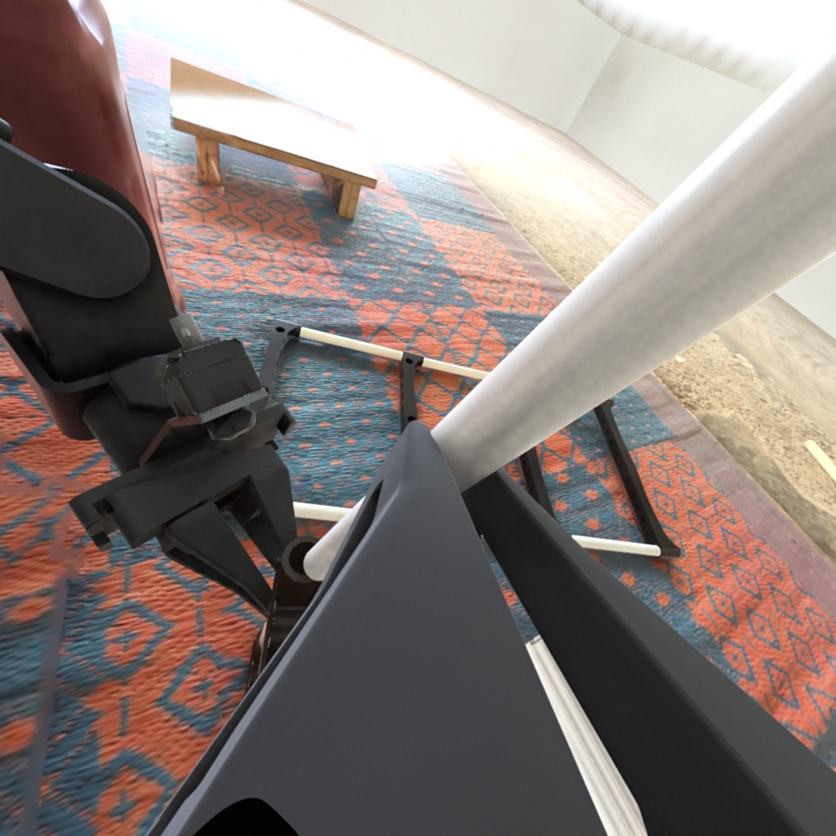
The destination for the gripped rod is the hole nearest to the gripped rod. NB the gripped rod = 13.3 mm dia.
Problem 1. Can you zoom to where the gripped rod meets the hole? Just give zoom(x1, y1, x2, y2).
zoom(260, 520, 370, 630)
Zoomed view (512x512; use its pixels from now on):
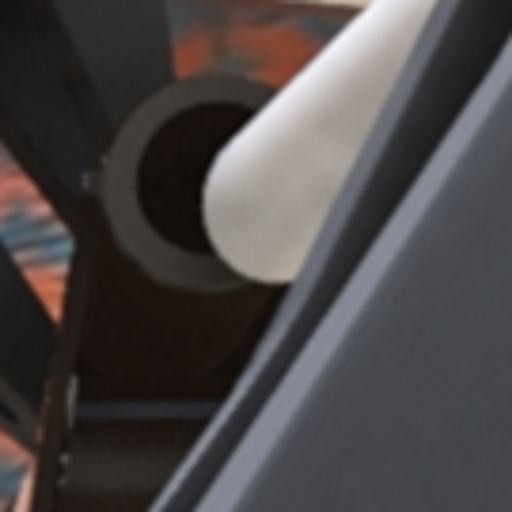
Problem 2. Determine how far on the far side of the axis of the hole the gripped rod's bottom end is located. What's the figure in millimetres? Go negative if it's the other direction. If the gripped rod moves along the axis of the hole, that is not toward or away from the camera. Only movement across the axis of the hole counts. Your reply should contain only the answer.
-0.6
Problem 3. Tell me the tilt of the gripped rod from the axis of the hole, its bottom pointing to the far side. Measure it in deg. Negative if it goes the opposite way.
+5.0
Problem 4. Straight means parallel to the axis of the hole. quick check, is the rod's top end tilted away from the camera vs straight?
no
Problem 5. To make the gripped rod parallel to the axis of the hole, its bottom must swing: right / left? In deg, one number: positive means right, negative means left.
+6.9
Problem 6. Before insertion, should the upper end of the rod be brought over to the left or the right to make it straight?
left
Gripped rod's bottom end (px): (281, 199)
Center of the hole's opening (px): (214, 176)
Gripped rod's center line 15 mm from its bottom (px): (327, 163)
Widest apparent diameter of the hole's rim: 161 px
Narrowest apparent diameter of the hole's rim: 150 px
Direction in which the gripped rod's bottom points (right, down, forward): [-0.45, 0.49, 0.75]
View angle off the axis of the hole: 20.0°
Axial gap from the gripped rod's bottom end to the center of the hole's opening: 2.9 mm
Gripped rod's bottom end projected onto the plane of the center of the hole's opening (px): (275, 210)
